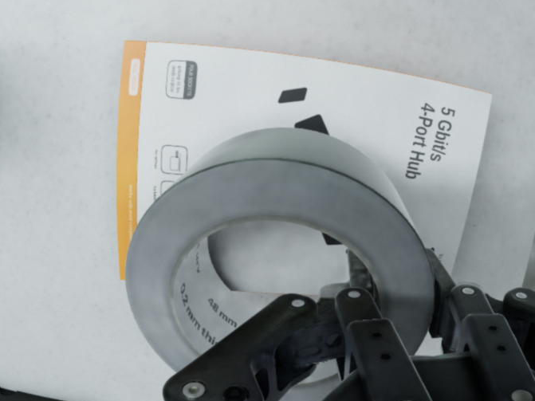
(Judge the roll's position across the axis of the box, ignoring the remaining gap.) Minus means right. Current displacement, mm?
20 mm
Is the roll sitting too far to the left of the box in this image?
Yes
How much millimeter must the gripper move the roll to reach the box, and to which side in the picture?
20 mm to the right
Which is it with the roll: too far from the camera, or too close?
Too far from the camera, 21 mm.
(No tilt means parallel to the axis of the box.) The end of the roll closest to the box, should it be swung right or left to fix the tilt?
It should be swung left.
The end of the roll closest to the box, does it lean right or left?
It leans right.
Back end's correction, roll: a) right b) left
a
